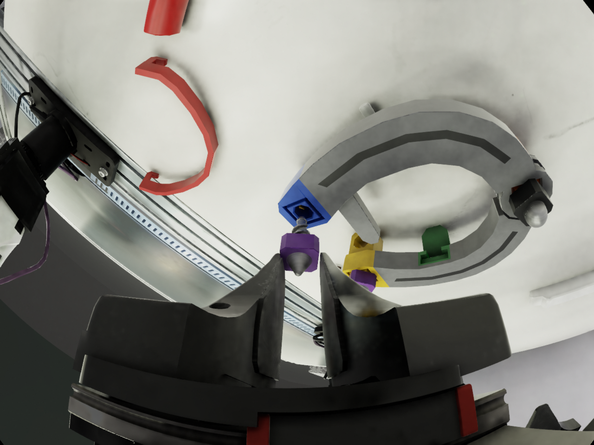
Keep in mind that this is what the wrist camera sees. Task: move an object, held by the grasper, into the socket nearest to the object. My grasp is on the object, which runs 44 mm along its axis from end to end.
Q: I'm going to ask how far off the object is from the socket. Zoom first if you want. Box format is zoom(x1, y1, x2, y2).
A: zoom(240, 180, 340, 280)
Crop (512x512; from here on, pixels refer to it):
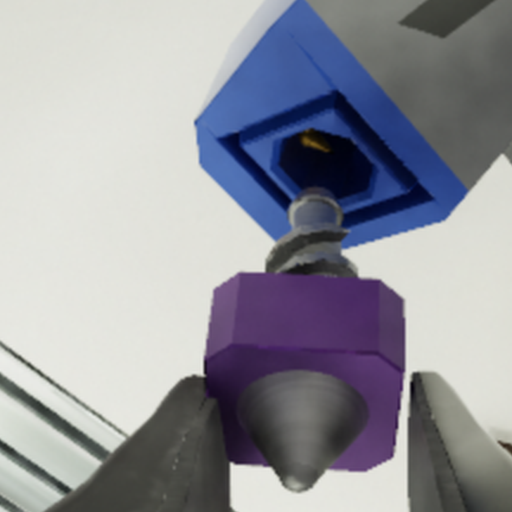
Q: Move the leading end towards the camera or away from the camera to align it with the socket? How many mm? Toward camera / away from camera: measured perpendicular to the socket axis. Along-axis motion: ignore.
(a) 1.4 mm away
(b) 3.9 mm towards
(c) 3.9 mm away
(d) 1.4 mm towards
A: b
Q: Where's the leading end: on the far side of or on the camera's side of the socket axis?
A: far side
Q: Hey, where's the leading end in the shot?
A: (316, 200)
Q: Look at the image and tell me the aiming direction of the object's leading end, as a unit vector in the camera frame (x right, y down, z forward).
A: [0.06, -0.68, 0.73]
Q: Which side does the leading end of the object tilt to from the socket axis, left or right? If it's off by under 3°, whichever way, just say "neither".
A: left
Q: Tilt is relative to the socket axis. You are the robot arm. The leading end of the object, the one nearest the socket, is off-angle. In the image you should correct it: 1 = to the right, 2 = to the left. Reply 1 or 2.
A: 1
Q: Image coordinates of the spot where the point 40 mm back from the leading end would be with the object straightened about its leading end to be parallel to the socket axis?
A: (220, 468)
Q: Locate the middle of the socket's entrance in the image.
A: (323, 169)
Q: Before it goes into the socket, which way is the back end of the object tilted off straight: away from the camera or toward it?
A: The back end is tilted 9° toward the camera.
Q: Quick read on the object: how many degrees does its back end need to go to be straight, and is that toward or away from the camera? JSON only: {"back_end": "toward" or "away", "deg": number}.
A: {"back_end": "away", "deg": 9}
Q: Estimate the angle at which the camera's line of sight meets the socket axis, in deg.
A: 49°
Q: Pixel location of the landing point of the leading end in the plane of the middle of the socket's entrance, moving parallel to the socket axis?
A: (320, 189)
